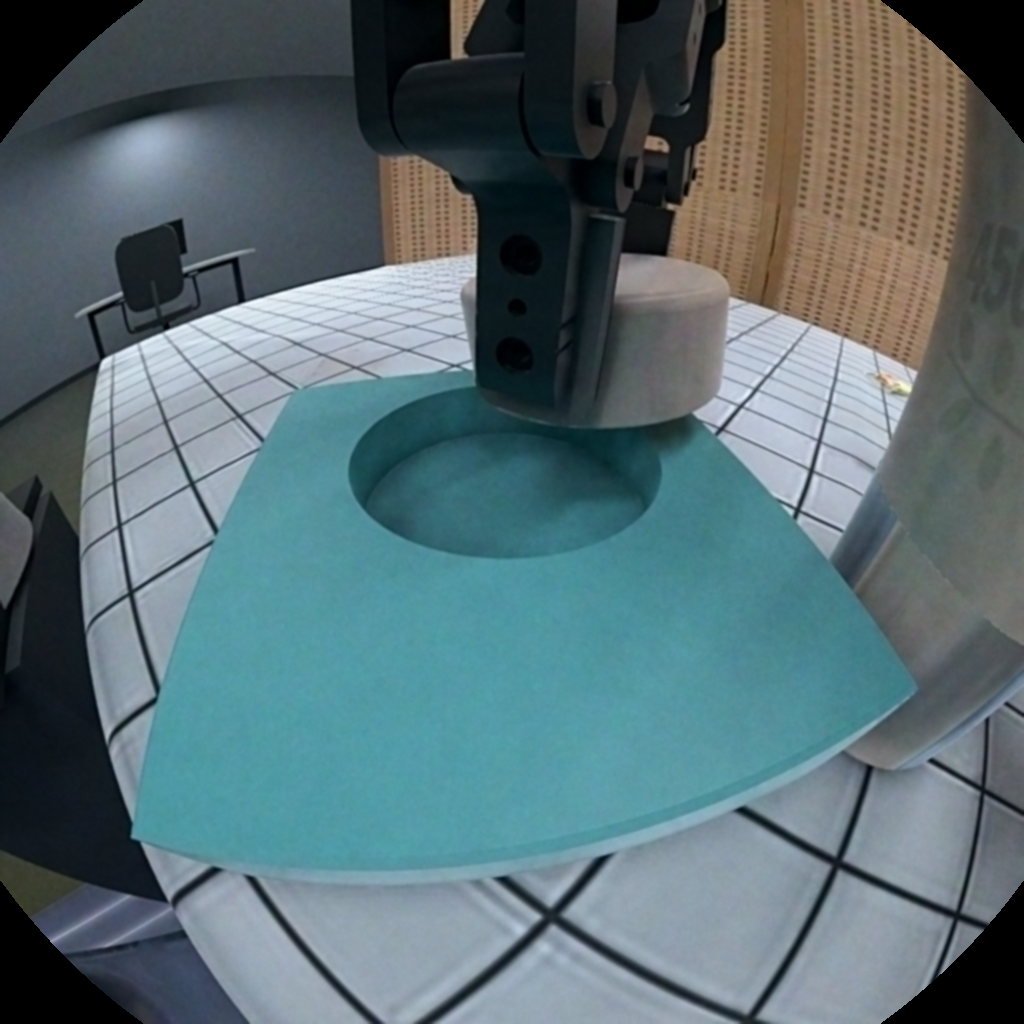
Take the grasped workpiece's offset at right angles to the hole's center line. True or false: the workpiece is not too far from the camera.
False
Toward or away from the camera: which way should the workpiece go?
Toward the camera
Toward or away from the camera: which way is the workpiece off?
Away from the camera
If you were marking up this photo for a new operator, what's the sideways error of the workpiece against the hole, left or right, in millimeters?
Right, 20.5 mm
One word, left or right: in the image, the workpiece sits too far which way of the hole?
right
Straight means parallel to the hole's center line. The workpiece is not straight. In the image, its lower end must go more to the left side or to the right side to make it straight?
left
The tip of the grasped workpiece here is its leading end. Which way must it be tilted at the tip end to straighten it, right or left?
left
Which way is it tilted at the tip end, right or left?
right
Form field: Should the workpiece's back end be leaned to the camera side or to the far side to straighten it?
The back end should be leaned 2° to the far side.
